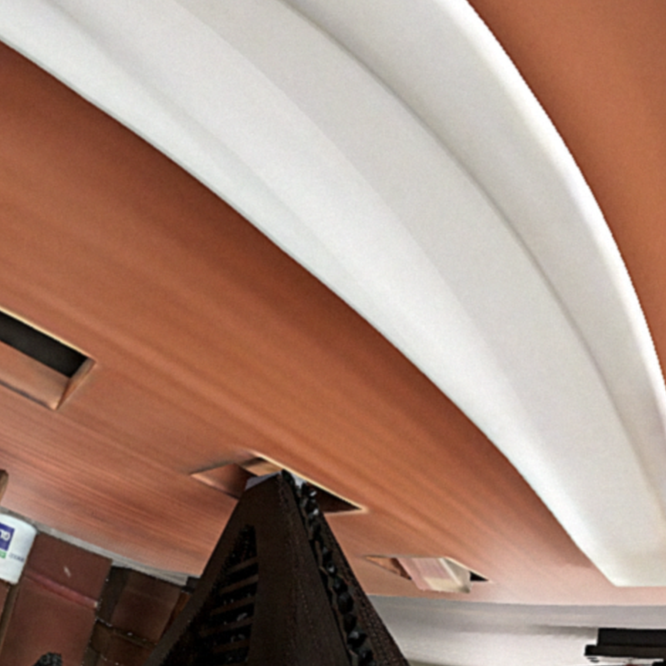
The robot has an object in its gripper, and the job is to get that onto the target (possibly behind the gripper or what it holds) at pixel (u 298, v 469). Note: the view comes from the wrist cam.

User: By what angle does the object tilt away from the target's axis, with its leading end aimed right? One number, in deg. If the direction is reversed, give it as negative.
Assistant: -1
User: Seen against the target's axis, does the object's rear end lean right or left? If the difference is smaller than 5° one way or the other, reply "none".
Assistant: none
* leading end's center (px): [277, 477]
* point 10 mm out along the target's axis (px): [289, 504]
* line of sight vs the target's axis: 69°
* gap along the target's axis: 3.7 mm
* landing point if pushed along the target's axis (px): [281, 464]
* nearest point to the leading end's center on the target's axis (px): [295, 482]
